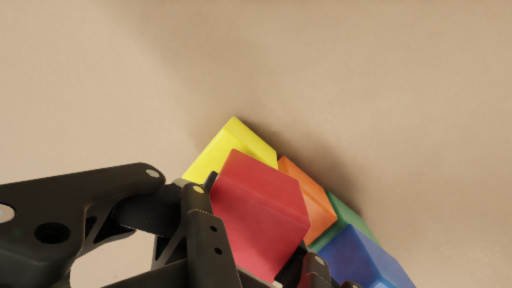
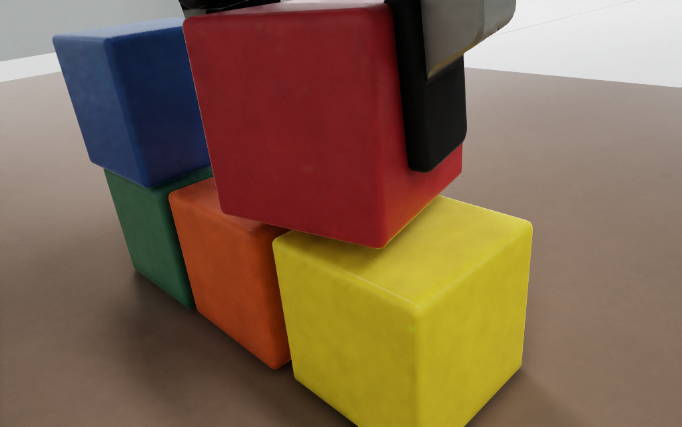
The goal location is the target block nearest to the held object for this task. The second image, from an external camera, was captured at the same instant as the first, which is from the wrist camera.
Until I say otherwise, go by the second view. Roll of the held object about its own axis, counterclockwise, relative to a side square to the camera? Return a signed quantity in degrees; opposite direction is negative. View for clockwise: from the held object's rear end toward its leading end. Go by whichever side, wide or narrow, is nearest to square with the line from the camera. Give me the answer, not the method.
-34
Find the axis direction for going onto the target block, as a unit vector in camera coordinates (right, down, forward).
[0.09, 0.90, 0.43]
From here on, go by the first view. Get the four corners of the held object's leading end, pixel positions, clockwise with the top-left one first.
(232, 146), (299, 180), (264, 235), (202, 206)
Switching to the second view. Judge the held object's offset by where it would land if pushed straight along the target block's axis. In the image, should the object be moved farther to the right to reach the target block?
Yes
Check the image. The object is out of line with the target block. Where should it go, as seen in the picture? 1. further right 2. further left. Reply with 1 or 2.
1
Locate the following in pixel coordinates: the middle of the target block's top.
(400, 229)
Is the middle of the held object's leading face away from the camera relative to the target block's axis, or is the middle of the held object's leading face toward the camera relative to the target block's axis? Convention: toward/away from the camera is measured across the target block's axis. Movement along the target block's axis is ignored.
Away
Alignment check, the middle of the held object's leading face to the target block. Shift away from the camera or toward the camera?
Toward
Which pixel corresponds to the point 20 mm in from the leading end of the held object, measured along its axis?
(339, 124)
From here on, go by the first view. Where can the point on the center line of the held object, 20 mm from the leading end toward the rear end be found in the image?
(247, 209)
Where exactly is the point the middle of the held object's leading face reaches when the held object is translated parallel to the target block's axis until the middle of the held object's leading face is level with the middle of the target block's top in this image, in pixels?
(250, 189)
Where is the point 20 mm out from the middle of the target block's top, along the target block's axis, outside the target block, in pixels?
(224, 188)
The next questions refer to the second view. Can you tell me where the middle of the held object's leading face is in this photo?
(346, 194)
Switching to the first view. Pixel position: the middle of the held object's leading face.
(249, 193)
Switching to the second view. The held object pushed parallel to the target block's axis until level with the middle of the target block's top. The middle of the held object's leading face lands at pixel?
(348, 214)
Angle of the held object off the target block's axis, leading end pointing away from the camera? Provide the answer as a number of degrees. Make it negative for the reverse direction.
0
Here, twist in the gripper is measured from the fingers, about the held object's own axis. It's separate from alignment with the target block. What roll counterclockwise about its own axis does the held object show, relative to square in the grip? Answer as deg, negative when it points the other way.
6
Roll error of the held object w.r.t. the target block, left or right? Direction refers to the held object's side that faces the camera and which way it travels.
Right
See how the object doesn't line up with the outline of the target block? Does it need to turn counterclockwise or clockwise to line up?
clockwise
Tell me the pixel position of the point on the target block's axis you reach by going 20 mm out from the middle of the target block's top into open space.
(397, 157)
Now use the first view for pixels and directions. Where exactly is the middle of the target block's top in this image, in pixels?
(229, 175)
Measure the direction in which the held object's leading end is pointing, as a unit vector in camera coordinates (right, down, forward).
[0.05, -0.27, 0.96]
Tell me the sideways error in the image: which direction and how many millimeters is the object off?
Right, 16.7 mm
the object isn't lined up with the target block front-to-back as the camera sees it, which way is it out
back, away from the camera
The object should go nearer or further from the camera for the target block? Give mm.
Nearer, 5.9 mm.
